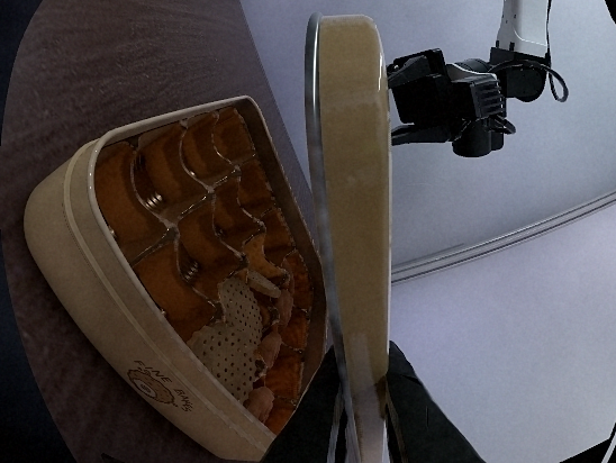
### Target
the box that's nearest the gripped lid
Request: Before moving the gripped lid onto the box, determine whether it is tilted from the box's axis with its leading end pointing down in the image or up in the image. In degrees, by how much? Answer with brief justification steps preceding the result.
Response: Leading end at [342, 233]
10 mm back along its center line: [362, 232]
If it were straight, that would be at [361, 228]
The difference has a component of 4.3 px down in the image
At about 1.97 px/mm, that's 4.3 / 1.97 = 2.2 mm
Its rear end leans asin(2.2 / 10) = 13° that way, so its leading end points up in the image
Final answer: up, 13°
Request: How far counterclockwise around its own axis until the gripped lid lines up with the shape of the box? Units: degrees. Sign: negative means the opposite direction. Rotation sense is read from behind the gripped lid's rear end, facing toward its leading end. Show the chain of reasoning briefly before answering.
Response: Across its leading end, its midline runs from [328, 37] to [352, 347]
Matched to the box, that would run from [329, 38] to [353, 353]
So it's rolled about 4° counterclockwise
Final answer: -4
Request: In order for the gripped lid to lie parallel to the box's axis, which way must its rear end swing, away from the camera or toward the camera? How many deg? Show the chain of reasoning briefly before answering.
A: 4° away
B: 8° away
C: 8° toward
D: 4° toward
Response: If it were straight, the gripped lid would be seen about 80° from end-on
It's seen about 88° from end-on
Its rear end leans 88 - 80 = 8° away from the camera, so its leading end points toward the camera
Final answer: C
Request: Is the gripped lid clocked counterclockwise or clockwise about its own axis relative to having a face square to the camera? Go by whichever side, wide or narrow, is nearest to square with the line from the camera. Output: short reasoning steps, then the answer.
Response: Across its leading end, its midline runs from [328, 37] to [352, 347]
Square to the camera, that would run from [334, 67] to [354, 399]
So it's rolled about 32° counterclockwise
Final answer: counterclockwise
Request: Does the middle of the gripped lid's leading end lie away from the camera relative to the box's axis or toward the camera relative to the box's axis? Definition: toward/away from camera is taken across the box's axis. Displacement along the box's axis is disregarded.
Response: toward
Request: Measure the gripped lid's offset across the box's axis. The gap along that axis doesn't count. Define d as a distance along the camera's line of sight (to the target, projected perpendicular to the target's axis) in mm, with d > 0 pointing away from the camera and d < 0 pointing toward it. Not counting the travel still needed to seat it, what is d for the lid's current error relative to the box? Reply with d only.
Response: -11.8
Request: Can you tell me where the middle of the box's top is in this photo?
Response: [269, 255]
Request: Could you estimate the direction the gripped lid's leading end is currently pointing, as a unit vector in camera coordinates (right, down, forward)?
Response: [-1.00, 0.06, -0.03]
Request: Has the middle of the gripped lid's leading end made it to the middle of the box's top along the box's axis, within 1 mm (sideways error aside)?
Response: no
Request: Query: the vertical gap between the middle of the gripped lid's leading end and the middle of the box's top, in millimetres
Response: 47.0 mm
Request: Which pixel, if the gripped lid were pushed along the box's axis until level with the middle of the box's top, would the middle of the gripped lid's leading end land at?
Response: [261, 256]
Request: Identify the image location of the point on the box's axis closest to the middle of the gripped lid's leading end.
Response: [346, 234]
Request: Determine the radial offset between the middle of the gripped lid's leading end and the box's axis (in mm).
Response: 11.8 mm
